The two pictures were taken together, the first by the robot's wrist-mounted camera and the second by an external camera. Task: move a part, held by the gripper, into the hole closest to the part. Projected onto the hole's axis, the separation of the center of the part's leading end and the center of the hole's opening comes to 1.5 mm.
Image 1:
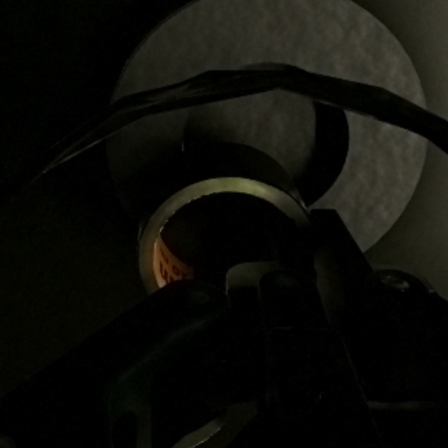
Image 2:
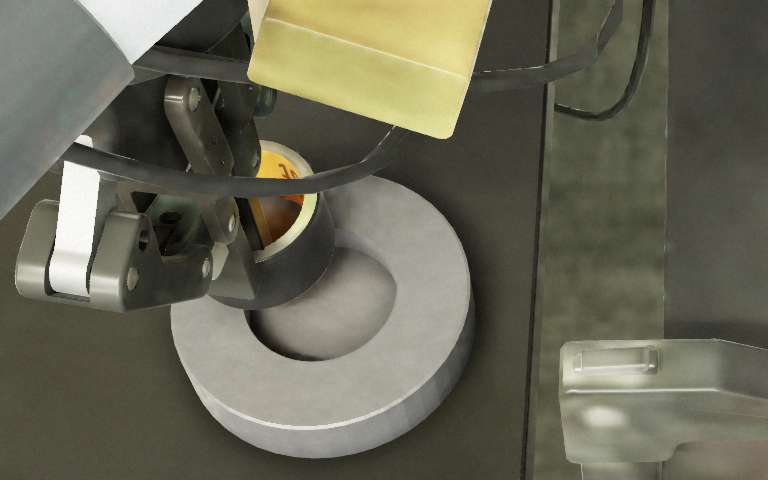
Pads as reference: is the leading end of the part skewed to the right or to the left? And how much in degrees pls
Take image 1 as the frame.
0 degrees

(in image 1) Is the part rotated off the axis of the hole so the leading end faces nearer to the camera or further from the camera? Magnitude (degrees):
Nearer, 1 degree

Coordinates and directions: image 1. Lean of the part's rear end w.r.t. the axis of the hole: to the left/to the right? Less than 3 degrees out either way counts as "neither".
neither

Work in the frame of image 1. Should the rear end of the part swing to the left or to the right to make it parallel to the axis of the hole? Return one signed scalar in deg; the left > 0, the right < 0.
-1

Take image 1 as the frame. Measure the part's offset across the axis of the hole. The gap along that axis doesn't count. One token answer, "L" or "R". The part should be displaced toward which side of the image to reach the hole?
R

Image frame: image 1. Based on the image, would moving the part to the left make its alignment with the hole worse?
Yes

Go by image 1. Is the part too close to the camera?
No.

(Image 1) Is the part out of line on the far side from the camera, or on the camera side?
On the far side from the camera, 17.9 mm.
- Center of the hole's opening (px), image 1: (265, 144)
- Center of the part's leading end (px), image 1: (220, 215)
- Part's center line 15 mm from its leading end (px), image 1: (223, 239)
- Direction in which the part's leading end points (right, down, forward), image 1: [0.04, -0.28, 0.96]
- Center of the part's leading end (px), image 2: (261, 246)
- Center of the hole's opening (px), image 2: (318, 292)
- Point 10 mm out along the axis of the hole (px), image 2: (313, 275)
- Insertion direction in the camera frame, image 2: [0.14, 0.56, 0.82]
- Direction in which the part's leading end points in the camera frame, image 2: [0.16, 0.56, 0.81]
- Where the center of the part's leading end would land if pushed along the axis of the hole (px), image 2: (262, 249)
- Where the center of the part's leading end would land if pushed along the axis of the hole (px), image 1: (219, 213)

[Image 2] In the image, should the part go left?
No

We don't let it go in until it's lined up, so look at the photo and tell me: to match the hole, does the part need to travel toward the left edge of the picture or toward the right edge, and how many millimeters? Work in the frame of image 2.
Toward the right edge, 12.0 mm
